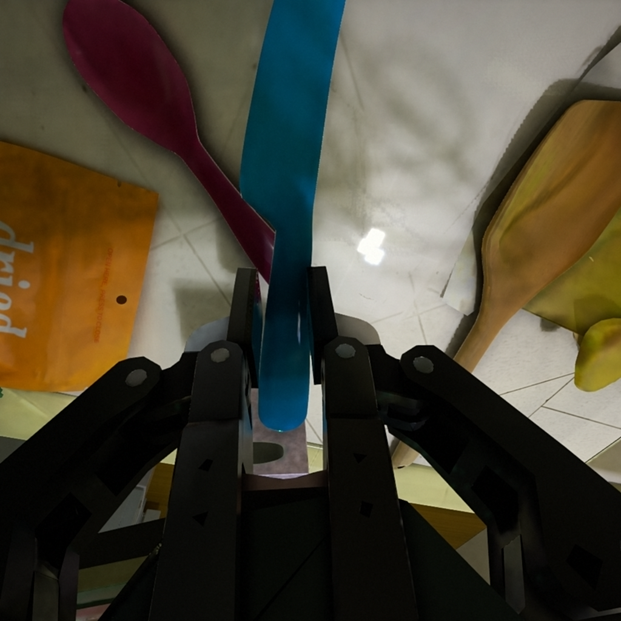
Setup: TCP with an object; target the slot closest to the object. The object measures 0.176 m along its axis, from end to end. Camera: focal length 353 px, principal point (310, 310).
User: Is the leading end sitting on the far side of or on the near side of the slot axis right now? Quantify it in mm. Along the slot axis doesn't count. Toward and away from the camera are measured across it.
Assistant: Far side, 4.0 mm
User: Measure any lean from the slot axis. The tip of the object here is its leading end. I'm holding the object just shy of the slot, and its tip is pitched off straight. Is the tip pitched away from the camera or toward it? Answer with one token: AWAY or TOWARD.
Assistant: TOWARD
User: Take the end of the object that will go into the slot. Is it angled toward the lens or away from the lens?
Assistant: Toward the lens
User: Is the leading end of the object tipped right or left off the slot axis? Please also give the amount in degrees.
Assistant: 0°
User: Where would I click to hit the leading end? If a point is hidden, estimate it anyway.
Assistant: (282, 428)
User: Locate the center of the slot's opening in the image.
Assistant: (255, 452)
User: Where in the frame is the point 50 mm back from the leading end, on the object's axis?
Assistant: (286, 344)
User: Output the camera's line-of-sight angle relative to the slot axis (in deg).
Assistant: 33°
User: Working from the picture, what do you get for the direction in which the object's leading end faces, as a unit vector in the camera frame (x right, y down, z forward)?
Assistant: [-0.08, 0.85, 0.52]
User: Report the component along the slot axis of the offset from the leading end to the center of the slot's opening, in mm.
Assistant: 12.7 mm
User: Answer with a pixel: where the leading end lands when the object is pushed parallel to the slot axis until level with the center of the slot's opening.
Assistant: (281, 444)
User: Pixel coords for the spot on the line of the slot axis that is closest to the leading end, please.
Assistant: (255, 436)
